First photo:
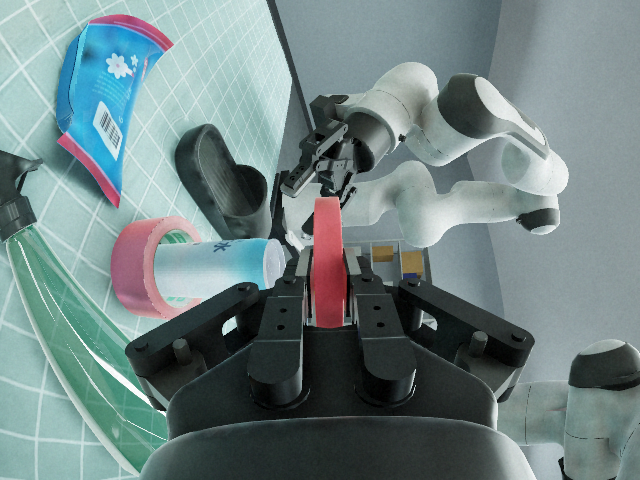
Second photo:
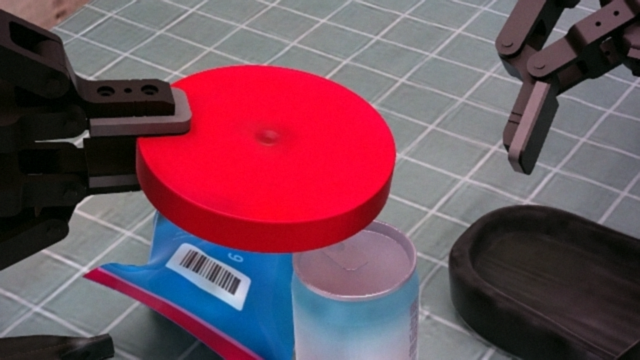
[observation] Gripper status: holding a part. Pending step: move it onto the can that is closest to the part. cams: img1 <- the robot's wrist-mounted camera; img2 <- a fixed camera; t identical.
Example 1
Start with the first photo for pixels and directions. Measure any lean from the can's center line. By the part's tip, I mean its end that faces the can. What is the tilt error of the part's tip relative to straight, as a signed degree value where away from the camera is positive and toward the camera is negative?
-9°

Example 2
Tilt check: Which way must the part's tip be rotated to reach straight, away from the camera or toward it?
The tip must be rotated 9° away from the camera.

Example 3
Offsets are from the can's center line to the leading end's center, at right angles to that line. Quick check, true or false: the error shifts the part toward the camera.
True

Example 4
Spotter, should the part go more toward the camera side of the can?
No

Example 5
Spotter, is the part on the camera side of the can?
Yes

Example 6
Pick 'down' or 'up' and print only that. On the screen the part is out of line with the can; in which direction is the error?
down

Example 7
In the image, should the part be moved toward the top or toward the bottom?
Top
